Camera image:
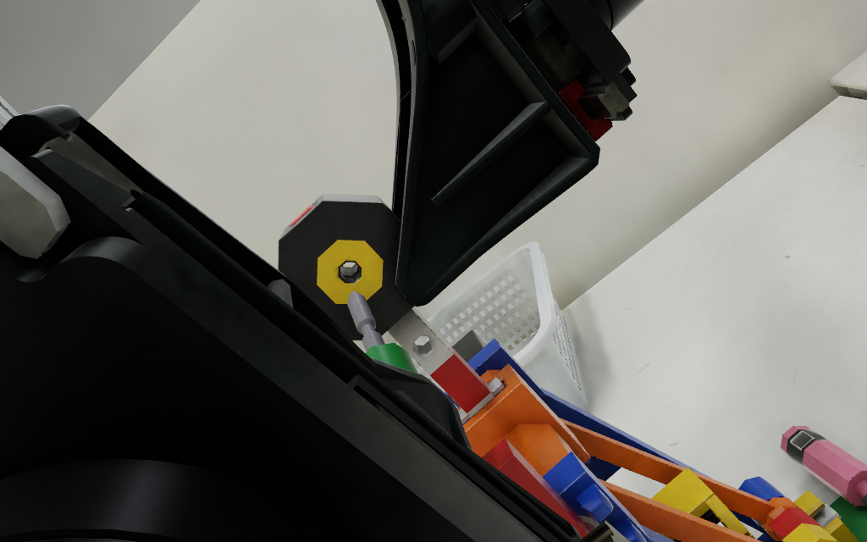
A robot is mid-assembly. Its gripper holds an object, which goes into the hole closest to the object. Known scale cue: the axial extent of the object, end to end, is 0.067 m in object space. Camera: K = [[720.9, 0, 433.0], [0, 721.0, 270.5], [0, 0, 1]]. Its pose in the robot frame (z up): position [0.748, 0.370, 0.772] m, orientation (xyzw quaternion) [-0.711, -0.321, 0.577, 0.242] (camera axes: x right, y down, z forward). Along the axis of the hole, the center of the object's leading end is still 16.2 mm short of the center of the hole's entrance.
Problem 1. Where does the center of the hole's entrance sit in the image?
(350, 272)
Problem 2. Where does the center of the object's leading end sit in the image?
(353, 294)
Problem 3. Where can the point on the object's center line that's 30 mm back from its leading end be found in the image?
(378, 356)
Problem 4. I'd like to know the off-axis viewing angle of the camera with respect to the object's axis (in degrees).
40°
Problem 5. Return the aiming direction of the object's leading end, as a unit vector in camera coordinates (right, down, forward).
[-0.33, -0.56, 0.76]
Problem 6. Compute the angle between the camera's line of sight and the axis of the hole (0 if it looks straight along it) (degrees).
11°
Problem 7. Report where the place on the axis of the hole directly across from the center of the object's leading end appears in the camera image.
(351, 282)
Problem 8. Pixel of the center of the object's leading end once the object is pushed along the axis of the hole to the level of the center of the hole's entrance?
(352, 284)
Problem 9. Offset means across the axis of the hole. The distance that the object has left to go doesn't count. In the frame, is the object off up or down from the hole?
down
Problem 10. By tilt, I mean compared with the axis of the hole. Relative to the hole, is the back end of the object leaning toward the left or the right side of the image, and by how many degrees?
Toward the right side, 12 degrees
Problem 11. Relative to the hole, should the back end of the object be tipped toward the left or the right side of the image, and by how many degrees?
Toward the left side, 12 degrees
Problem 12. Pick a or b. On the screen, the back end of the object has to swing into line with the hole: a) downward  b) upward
b
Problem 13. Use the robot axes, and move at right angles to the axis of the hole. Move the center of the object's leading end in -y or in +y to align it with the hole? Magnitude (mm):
+y, 2 mm
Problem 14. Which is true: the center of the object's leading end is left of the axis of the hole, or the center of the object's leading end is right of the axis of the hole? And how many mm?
Right, 1 mm
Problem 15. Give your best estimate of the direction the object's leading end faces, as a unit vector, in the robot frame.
[-0.88, 0.12, 0.46]
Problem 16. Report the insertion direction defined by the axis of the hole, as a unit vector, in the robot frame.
[-1.00, 0.00, 0.02]
